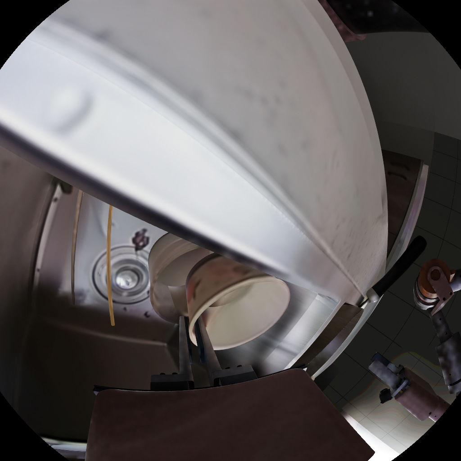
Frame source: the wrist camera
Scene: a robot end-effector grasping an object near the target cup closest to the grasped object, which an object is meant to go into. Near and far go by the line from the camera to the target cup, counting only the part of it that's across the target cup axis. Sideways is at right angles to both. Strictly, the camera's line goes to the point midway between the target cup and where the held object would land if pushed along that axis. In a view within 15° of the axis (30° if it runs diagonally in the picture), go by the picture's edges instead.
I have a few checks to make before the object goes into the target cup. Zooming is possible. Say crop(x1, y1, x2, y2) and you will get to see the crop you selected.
crop(140, 170, 340, 370)
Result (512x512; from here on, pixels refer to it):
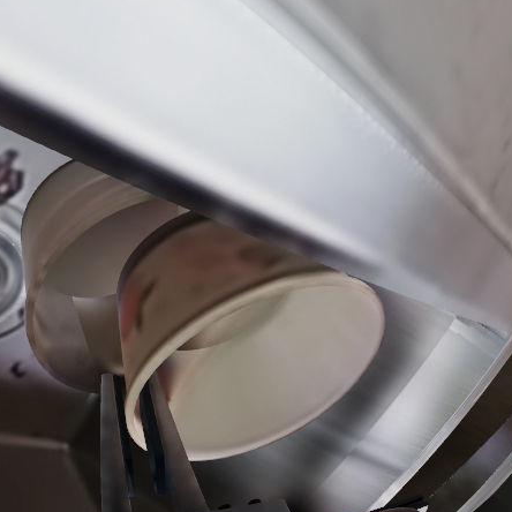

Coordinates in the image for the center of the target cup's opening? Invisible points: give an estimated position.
(153, 306)

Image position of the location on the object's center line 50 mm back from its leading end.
(250, 358)

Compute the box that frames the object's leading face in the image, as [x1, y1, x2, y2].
[116, 202, 292, 344]

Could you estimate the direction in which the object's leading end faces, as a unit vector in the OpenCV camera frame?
[-0.38, -0.46, 0.80]

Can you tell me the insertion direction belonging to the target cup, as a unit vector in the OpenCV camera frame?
[-0.52, -0.38, 0.77]

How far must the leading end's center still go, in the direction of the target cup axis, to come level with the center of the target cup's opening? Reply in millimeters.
12.6 mm

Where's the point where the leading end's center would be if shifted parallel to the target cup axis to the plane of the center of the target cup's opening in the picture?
(196, 267)

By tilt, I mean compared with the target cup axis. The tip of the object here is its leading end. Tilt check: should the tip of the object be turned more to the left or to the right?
left

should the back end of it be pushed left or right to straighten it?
right

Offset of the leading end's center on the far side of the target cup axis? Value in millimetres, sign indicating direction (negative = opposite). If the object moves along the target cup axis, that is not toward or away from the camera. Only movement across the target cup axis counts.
-3.5

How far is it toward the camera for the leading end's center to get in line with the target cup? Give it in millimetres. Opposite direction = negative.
-3.5

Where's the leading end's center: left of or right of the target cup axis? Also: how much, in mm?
right, 29.4 mm

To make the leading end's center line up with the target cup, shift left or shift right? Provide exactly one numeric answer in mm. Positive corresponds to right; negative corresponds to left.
-29.4
